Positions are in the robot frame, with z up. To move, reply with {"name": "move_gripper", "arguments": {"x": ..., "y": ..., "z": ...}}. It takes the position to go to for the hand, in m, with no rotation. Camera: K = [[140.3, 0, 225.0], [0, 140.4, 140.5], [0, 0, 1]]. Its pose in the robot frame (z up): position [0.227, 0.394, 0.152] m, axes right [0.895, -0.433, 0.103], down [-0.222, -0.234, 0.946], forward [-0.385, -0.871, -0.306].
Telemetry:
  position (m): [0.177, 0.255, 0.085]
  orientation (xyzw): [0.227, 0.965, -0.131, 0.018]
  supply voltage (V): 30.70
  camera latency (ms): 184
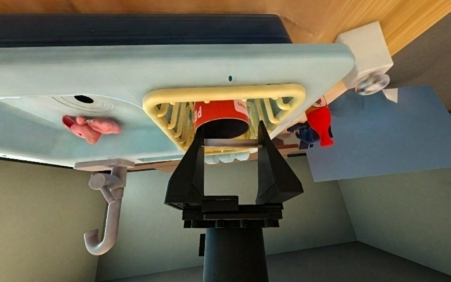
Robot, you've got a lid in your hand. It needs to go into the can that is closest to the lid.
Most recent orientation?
[0.227, 0.965, -0.131, 0.018]
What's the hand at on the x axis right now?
0.177
